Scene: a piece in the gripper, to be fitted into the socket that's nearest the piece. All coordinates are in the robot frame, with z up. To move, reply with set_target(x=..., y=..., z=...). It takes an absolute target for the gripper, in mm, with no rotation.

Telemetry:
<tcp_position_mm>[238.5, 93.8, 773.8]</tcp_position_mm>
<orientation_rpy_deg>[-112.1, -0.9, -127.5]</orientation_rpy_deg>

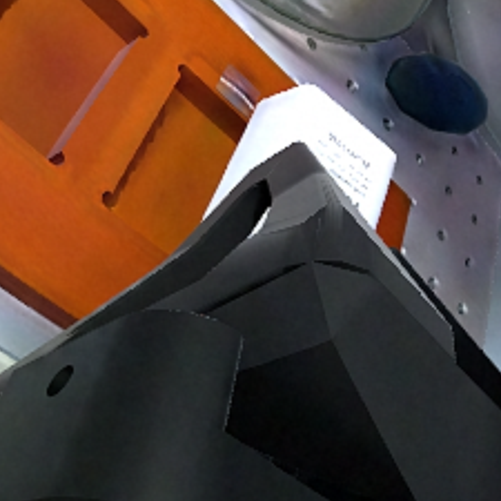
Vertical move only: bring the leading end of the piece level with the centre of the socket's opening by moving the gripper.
set_target(x=238.5, y=93.8, z=762.5)
